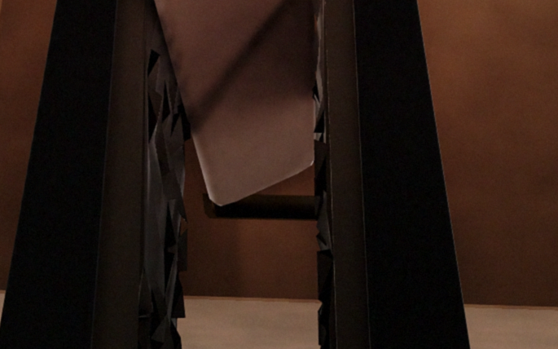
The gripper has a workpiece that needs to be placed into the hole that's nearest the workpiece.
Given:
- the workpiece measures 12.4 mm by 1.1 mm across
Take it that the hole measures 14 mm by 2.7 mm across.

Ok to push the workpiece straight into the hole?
Not yet. Twist the workpiece 27° clockwise, as seen from its back end. Then push it straight in.
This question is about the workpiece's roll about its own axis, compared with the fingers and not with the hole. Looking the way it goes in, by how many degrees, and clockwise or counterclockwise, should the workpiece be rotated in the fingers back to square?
It should be rotated 25° clockwise back to square.
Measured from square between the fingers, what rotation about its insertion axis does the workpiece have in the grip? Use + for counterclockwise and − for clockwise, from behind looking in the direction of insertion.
25°
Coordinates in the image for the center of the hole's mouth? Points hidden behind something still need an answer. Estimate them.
[270, 207]
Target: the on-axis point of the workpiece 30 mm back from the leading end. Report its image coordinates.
[249, 63]
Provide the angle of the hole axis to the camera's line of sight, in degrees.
19°
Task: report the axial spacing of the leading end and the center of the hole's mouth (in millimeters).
8.9 mm
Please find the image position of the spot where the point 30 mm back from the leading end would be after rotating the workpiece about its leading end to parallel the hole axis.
[246, 63]
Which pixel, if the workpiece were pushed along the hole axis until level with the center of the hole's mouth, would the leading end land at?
[269, 211]
